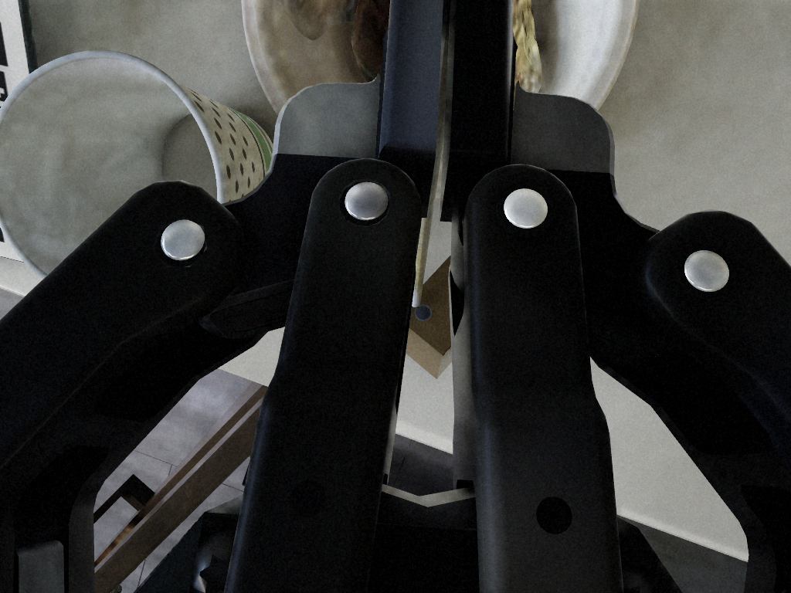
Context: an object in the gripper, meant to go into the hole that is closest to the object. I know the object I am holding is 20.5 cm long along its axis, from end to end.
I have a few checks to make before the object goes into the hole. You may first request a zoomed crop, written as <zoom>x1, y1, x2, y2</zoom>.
<zoom>370, 230, 470, 330</zoom>
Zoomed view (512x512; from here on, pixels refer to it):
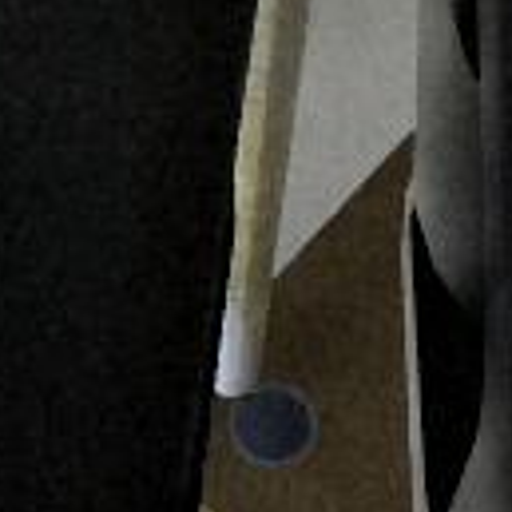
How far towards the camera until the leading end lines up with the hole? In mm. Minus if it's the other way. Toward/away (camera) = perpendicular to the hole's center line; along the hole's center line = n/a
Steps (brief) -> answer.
Leading end at [232, 371], hole at [273, 424]
Gap along the axis ≈ 2.2 mm
Pushed straight in, it lands at [231, 381]
Its miss has a component of 38.6 px away from the camera
Scale that way ≈ 11.29 px/mm
Offset = 38.6 / 11.29 = 3.4 mm
Answer: 3.4
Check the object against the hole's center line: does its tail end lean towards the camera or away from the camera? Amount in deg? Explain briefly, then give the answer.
If it were straight, the object would be seen about 21° from end-on
It's seen about 15° from end-on
Its tail end leans 21 - 15 = 6° towards the camera, so its leading end points away from the camera
Answer: 6 deg towards
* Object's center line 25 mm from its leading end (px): [241, 285]
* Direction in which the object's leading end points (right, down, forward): [0.00, 0.27, 0.96]
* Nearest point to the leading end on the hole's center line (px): [274, 415]
